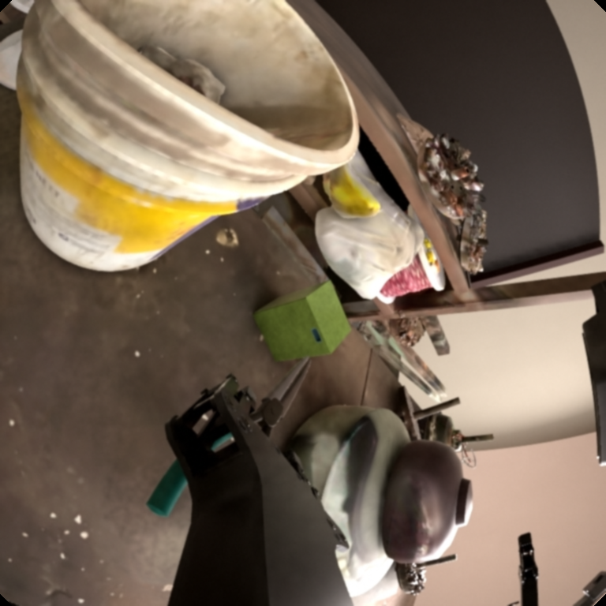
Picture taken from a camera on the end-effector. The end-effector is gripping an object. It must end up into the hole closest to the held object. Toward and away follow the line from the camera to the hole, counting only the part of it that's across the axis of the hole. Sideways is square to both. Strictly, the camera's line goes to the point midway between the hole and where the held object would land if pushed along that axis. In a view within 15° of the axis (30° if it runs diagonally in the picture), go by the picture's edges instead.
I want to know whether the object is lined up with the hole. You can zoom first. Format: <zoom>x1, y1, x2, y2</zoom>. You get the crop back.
<zoom>270, 320, 370, 420</zoom>
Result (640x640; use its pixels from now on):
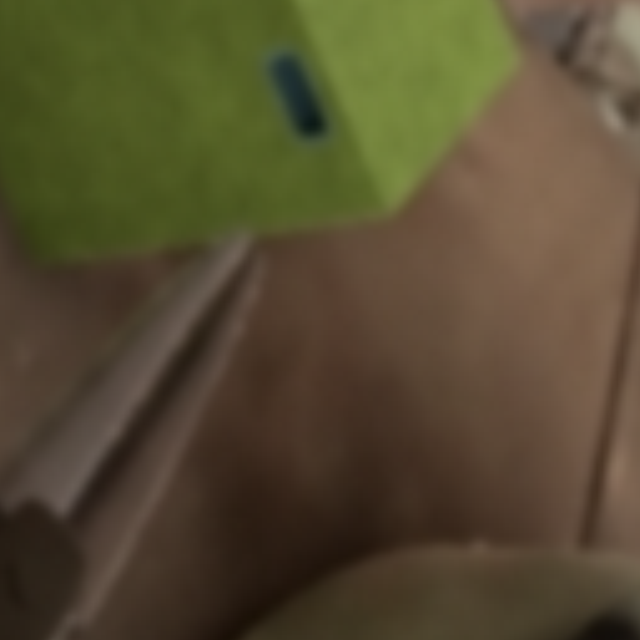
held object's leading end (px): [249, 243]
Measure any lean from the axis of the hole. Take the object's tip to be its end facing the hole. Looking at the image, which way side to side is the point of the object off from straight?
Left
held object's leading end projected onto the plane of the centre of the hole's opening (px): [334, 153]
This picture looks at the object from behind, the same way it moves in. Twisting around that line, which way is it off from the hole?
Counterclockwise.
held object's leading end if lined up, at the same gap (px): [208, 183]
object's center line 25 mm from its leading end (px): [191, 327]
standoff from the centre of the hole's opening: 26.6 mm
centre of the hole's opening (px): [298, 96]
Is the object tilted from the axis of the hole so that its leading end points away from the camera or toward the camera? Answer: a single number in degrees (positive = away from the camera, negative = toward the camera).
14
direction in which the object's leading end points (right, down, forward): [0.32, -0.27, 0.91]
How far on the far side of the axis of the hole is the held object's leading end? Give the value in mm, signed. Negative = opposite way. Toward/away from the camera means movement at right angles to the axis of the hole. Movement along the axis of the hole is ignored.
2.9
